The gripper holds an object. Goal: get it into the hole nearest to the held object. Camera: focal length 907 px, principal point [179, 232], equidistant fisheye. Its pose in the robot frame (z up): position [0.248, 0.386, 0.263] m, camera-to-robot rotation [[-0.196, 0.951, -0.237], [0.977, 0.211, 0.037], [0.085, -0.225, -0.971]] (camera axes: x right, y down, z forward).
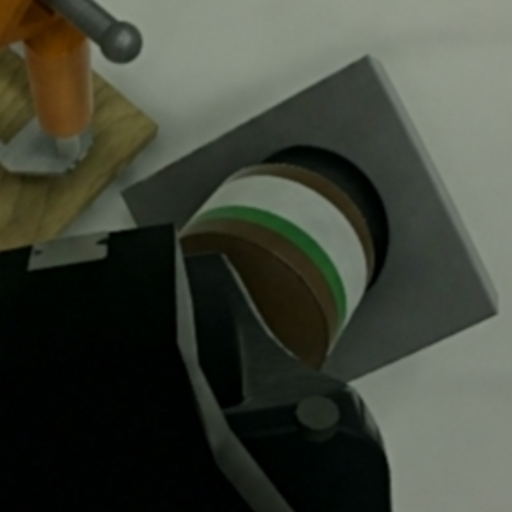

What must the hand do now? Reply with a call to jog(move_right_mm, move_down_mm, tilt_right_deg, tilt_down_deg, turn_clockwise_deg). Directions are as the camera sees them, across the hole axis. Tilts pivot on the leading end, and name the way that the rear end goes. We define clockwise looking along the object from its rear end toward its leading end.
jog(-0.3, 0.3, 10, -25, 0)

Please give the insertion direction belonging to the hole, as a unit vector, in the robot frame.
[-0.40, 0.34, -0.85]

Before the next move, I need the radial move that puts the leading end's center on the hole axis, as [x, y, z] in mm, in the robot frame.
[0.3, -0.2, -0.2]

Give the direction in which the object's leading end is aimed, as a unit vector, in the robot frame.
[-0.75, 0.37, -0.54]

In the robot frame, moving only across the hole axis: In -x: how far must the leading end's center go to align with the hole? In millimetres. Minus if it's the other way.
0

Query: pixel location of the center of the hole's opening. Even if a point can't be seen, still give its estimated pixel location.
[301, 233]

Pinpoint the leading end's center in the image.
[292, 238]

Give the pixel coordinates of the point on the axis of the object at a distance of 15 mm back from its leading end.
[268, 273]

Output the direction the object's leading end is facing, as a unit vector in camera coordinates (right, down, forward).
[0.46, -0.52, 0.72]

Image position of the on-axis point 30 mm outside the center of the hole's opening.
[272, 250]

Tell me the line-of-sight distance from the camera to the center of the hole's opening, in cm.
22.7 cm

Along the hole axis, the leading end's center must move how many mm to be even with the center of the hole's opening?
Can't tell exactly when looking along the axis: about 8 to 32 mm. A side view would help.

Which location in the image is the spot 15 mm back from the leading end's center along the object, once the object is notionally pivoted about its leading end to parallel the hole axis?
[278, 246]

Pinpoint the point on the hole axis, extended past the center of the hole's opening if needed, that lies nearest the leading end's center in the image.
[291, 239]

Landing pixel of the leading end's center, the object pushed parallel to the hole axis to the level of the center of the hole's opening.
[302, 232]
